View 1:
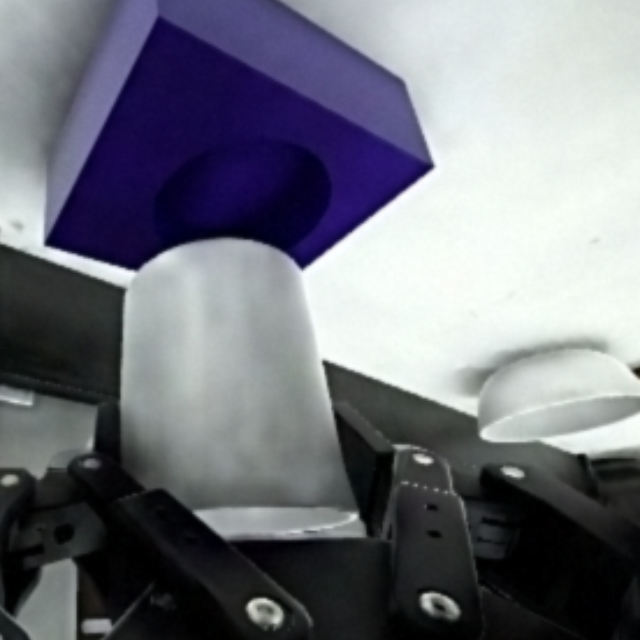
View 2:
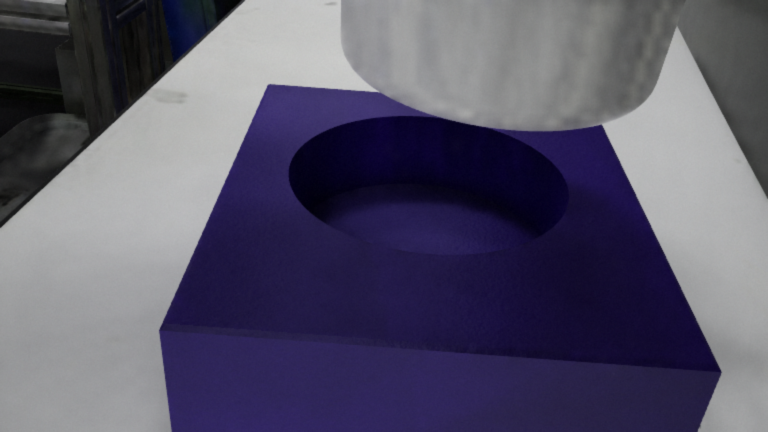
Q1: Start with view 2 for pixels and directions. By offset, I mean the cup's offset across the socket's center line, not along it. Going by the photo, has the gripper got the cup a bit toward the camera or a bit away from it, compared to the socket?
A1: A bit toward the camera, 7.6 mm.
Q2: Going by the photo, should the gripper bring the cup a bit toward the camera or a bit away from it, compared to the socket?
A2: A bit away from the camera, 7.6 mm.
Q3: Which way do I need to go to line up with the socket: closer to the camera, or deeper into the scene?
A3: Deeper into the scene.
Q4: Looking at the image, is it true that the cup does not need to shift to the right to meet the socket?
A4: Yes
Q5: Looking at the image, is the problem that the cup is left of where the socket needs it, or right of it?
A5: It's right of it.
